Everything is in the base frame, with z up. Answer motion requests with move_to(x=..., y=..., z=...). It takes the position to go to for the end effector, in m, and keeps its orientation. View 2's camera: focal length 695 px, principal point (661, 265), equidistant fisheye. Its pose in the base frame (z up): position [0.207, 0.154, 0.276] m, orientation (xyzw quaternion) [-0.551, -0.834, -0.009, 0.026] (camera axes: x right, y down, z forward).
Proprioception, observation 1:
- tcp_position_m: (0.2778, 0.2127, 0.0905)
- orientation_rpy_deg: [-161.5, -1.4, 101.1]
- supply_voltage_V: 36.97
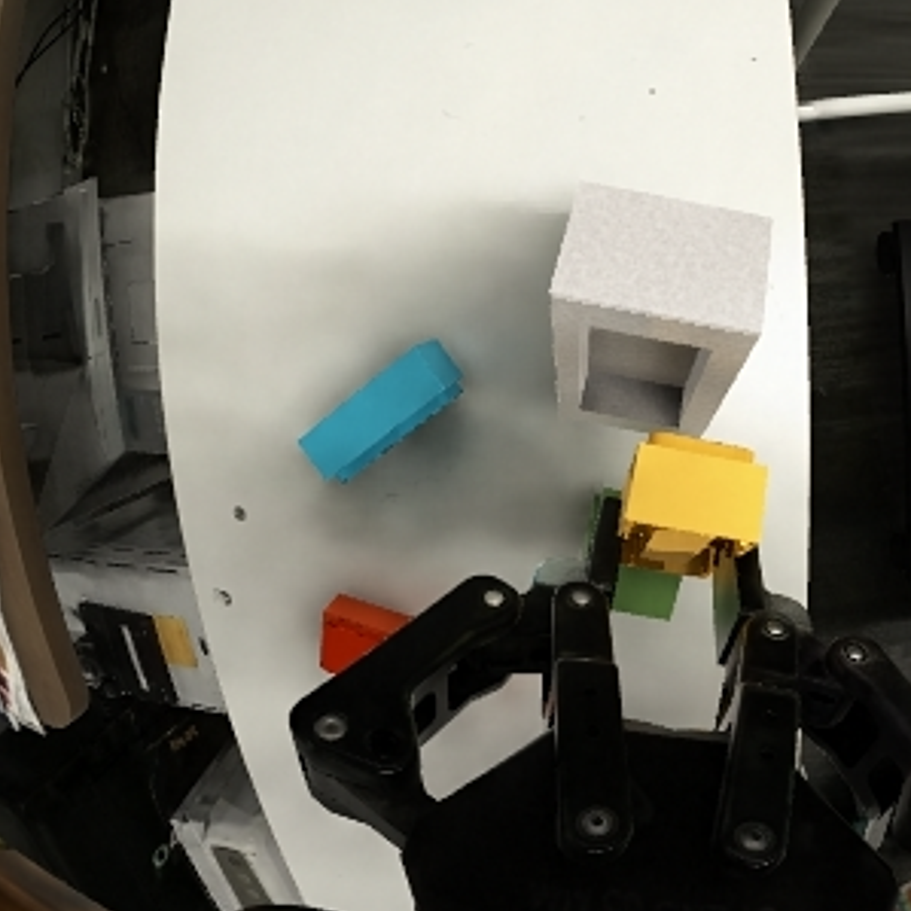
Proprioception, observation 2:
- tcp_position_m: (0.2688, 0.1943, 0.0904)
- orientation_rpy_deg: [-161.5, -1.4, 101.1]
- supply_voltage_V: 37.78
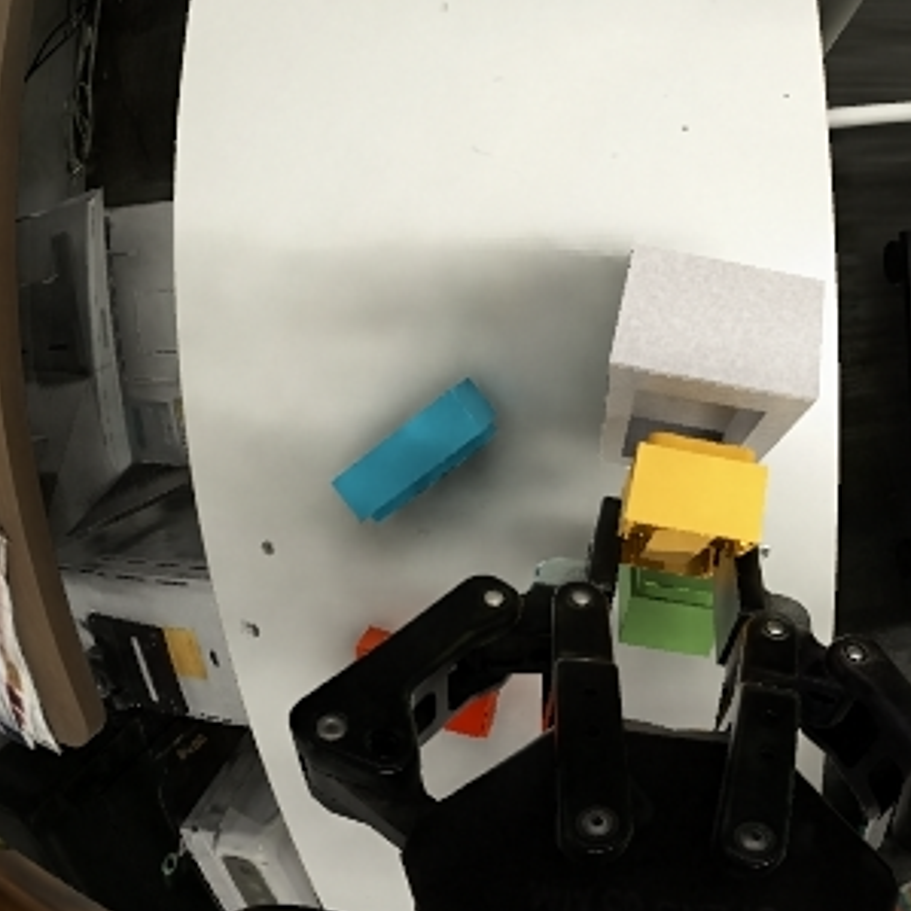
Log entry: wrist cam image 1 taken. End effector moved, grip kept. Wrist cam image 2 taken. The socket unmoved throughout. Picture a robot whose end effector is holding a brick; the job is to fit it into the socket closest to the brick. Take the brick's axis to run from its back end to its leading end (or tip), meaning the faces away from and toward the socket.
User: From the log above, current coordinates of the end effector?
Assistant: (0.2688, 0.1943, 0.0904)

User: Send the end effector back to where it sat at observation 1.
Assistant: move_to(x=0.2778, y=0.2127, z=0.0905)

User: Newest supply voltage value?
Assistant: 37.78 V
